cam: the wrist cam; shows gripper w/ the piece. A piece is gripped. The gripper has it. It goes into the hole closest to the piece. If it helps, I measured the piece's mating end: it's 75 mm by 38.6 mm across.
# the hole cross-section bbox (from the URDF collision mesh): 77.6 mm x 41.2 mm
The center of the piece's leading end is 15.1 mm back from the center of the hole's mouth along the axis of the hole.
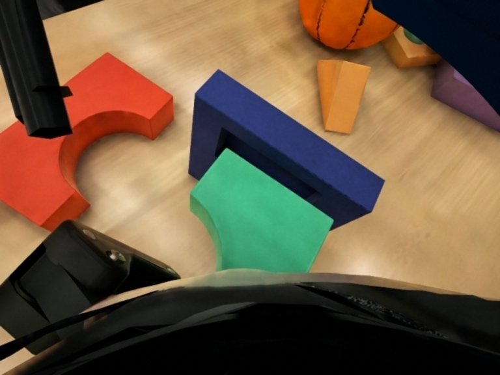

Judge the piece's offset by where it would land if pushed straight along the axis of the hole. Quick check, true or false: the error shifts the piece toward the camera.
True
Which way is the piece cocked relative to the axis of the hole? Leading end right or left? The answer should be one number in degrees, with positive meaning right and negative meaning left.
0
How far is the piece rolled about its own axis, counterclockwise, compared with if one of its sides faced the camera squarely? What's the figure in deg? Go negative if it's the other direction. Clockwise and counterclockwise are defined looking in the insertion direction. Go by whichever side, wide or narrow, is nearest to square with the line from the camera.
-4
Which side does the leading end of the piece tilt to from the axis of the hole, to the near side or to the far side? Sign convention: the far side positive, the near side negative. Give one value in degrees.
-3
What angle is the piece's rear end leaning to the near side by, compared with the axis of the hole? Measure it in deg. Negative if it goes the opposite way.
-3
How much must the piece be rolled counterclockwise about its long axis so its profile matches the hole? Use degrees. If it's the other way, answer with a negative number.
0
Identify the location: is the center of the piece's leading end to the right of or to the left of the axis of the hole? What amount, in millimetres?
Right, 11.4 mm
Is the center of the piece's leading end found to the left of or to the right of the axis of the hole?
Right
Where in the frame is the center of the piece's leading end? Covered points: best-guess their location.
(271, 192)
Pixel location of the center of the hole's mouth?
(263, 173)
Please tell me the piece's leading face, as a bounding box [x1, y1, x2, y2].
[219, 145, 335, 231]
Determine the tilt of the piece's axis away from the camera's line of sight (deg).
66°
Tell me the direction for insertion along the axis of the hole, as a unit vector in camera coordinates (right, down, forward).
[0.51, -0.75, 0.42]
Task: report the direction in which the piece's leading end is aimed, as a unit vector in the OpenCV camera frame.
[0.53, -0.76, 0.38]
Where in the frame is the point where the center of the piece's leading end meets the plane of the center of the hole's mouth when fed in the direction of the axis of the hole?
(282, 175)
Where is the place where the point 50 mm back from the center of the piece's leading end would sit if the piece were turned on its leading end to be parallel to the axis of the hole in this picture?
(229, 260)
